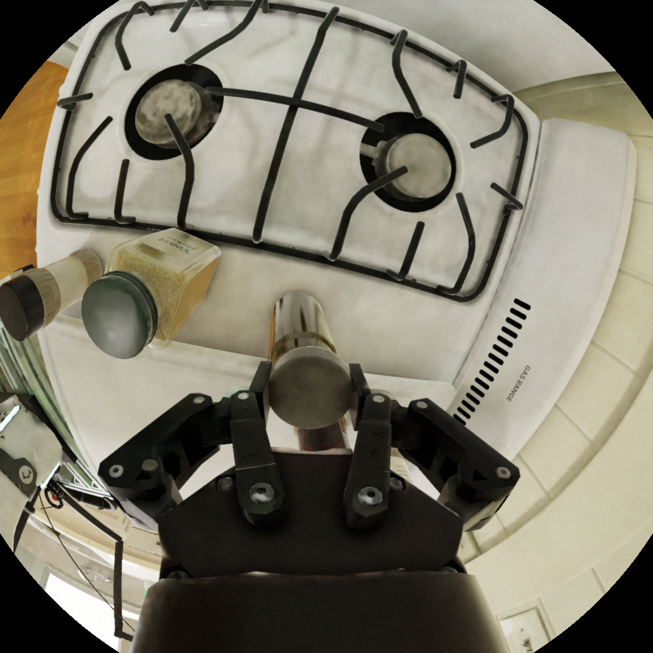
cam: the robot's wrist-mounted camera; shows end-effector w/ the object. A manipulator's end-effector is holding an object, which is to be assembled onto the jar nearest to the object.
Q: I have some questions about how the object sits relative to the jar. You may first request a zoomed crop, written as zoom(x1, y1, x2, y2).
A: zoom(230, 320, 370, 460)
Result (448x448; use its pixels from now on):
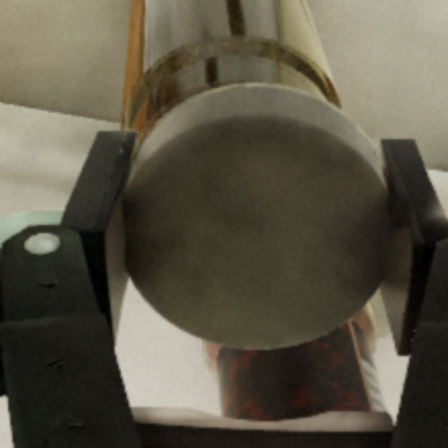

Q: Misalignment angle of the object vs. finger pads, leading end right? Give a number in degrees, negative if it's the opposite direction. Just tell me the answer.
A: 0

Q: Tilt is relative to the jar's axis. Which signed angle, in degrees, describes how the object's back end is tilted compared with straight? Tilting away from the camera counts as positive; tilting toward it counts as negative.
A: -9°

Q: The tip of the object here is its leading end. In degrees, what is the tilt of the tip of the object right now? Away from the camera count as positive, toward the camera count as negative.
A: +9°

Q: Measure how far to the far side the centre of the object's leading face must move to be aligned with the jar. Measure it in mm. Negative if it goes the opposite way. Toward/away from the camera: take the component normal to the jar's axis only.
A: -1

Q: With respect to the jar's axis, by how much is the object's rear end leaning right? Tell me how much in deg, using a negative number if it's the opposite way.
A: -5

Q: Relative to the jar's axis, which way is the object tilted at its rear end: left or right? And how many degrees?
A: left, 5°
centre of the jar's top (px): (238, 174)
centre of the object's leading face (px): (256, 202)
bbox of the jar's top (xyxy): [130, 80, 345, 255]
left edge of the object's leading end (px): (128, 214)
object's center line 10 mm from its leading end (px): (256, 233)
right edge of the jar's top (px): (345, 158)
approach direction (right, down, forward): [-0.15, -0.43, 0.89]
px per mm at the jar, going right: 5.5
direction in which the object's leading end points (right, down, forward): [-0.05, -0.30, 0.95]
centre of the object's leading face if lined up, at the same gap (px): (242, 202)
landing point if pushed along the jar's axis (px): (252, 174)
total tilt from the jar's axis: 10°
